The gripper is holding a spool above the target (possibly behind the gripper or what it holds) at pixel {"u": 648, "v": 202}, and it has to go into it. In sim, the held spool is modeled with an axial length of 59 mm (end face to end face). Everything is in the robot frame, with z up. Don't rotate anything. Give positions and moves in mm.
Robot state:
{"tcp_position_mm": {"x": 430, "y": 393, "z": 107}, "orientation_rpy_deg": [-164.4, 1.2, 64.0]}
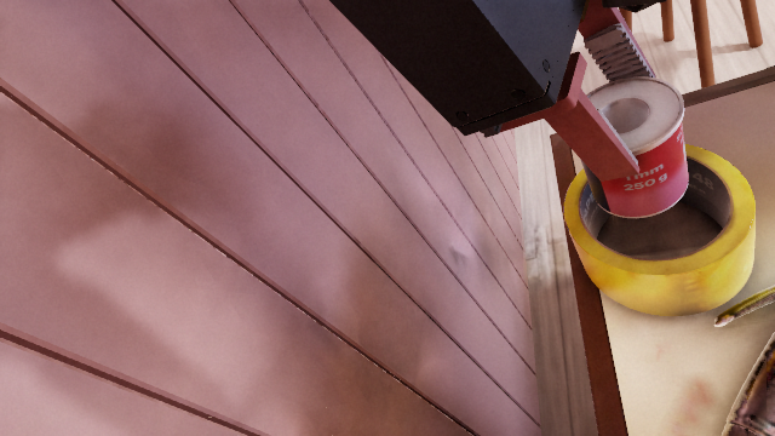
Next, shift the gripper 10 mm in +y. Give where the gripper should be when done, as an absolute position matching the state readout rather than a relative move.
{"x": 430, "y": 403, "z": 107}

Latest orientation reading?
[-164.4, 1.2, 64.0]

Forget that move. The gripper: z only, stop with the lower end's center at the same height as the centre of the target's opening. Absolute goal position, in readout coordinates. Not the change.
{"x": 430, "y": 393, "z": 100}
